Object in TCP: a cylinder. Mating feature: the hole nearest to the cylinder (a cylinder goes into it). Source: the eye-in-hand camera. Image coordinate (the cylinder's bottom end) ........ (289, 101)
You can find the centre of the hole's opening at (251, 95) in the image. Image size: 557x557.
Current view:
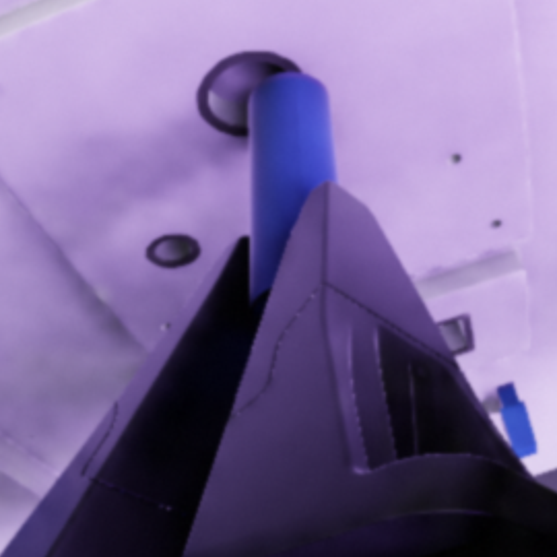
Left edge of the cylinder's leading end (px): (249, 107)
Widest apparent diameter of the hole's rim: 87 px
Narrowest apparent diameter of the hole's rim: 65 px
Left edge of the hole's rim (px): (209, 106)
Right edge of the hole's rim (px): (294, 85)
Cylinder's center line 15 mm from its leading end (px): (293, 155)
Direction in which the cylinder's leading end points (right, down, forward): [-0.03, -0.78, 0.63]
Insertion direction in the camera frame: [-0.16, -0.76, 0.63]
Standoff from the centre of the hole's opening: 3.3 mm
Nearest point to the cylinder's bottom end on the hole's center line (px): (254, 106)
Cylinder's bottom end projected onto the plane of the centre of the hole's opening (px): (286, 90)
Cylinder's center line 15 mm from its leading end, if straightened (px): (303, 154)

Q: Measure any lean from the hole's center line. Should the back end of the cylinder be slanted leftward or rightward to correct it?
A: It should be slanted rightward.

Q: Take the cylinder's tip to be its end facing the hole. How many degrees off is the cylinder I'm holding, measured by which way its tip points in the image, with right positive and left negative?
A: 7°
